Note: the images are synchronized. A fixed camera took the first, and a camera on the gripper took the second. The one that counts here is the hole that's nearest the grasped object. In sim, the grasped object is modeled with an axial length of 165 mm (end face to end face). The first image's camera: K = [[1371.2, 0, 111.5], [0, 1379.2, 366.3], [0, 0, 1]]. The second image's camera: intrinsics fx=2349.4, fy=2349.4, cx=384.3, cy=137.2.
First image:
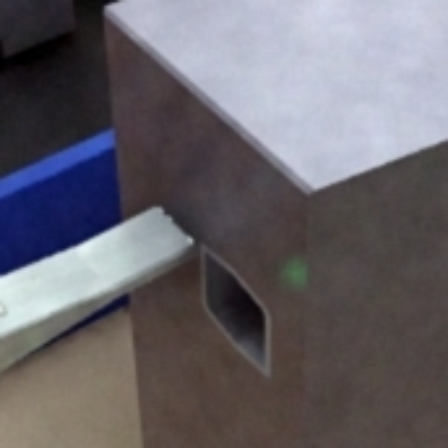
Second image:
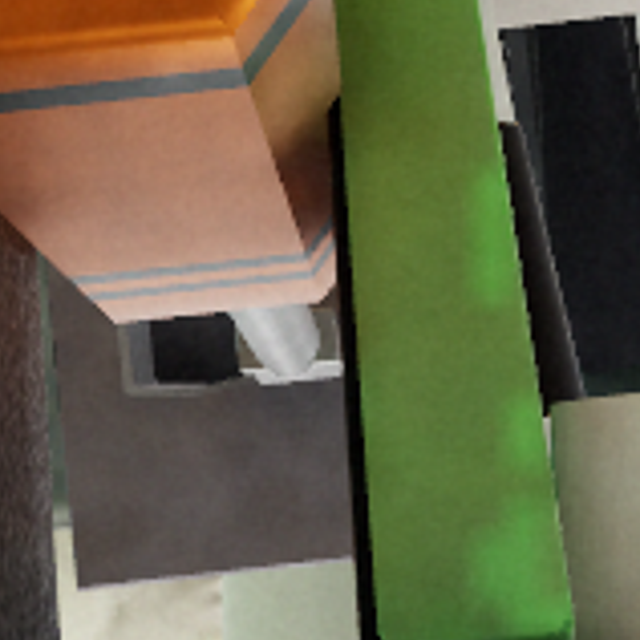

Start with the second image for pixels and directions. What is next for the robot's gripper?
Tilt the grasped object's back end 7° down in the image, pivoting on its leading end. Move the grasped object 11 mm left and 3 mm up in the image. Then push it straight in.

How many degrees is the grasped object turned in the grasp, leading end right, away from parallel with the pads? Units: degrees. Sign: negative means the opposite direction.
0

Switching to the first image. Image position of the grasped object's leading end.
(178, 229)

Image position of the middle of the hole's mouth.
(234, 309)

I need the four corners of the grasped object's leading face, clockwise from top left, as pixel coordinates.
(157, 202), (198, 243), (200, 257), (160, 216)

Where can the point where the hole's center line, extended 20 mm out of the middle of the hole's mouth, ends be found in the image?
(69, 376)

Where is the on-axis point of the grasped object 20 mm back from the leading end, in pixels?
(22, 310)

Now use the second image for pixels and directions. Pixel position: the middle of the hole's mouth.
(191, 340)

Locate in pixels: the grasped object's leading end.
(301, 370)

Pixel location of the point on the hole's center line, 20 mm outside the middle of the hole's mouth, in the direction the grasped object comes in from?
(176, 340)

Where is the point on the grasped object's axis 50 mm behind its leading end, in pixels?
(267, 304)

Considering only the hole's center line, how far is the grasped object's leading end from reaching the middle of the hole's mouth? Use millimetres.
1 mm

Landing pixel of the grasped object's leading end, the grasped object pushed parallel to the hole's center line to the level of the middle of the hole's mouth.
(302, 370)

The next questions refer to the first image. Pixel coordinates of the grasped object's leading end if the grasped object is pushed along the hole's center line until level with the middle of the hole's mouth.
(183, 227)
